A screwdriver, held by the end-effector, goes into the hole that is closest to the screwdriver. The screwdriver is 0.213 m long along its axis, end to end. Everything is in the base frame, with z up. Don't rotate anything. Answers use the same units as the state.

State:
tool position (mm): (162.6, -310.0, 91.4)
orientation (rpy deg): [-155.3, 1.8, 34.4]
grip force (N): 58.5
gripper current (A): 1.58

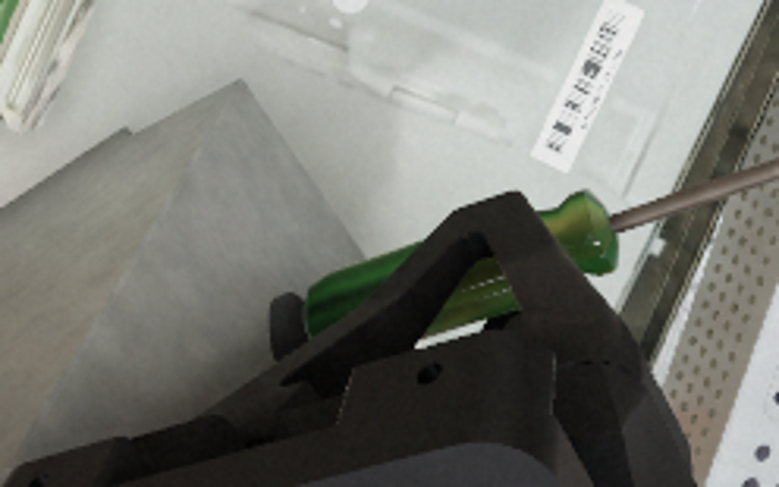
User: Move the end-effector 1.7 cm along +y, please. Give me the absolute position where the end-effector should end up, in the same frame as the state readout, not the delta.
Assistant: (162.6, -293.0, 91.4)
